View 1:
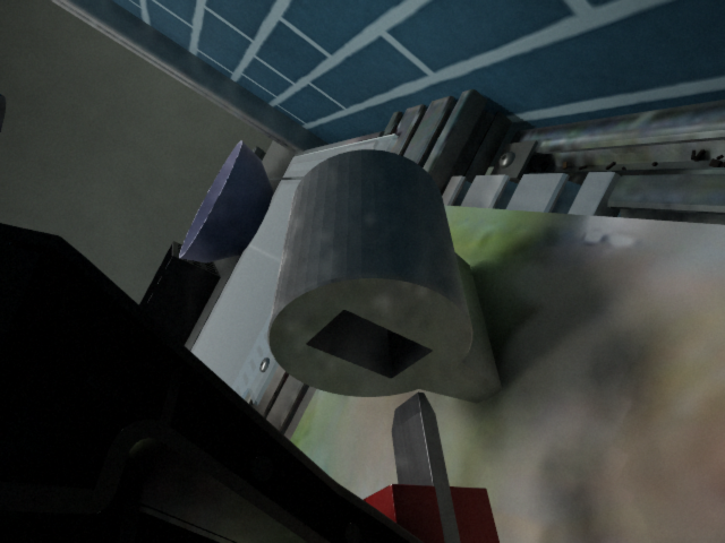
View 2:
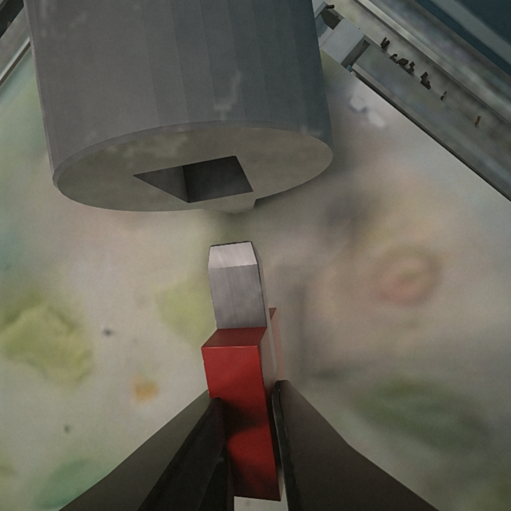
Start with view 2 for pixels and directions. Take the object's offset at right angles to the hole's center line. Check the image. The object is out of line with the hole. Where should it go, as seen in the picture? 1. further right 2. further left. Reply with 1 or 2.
2
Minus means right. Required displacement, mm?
3.2 mm
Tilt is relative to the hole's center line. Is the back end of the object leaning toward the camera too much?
No
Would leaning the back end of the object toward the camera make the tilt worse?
No
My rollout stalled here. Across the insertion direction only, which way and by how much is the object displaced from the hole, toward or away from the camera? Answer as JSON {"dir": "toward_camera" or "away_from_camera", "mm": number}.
{"dir": "away_from_camera", "mm": 9.3}
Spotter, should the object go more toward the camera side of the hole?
Yes
